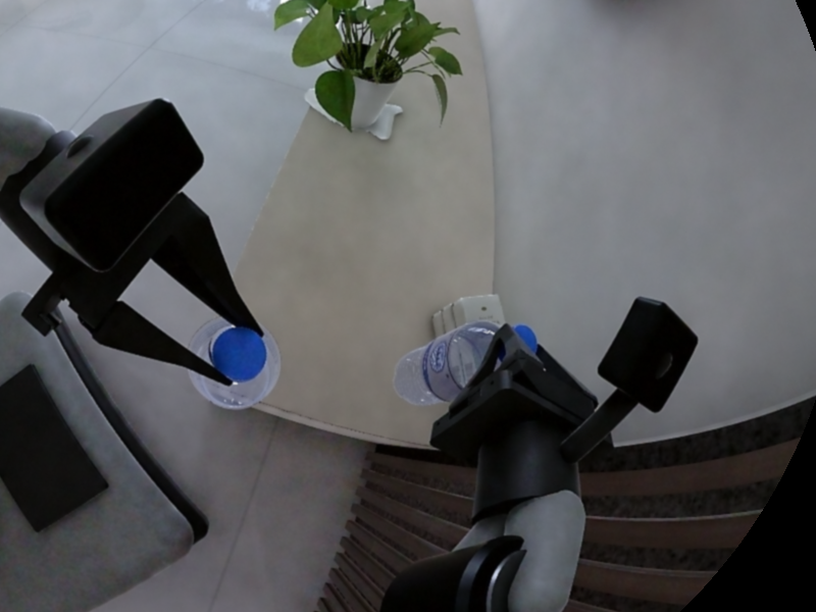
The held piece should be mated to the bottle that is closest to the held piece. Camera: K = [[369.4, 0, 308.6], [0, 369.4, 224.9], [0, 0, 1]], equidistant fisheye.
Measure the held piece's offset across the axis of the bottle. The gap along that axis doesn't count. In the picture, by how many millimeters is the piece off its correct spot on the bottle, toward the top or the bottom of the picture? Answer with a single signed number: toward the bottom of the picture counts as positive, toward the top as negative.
+5.7 mm

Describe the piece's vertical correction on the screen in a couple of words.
Move it up

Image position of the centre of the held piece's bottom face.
[238, 356]

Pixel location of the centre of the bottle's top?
[232, 347]

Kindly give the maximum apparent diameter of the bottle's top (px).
45 px

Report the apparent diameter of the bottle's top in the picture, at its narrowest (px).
43 px

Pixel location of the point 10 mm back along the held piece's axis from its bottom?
[239, 353]

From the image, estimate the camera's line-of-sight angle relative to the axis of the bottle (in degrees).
10°

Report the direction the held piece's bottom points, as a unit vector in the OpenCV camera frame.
[-0.24, 0.46, 0.86]

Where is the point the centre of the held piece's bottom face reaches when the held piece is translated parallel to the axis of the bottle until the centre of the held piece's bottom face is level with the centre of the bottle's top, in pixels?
[238, 357]
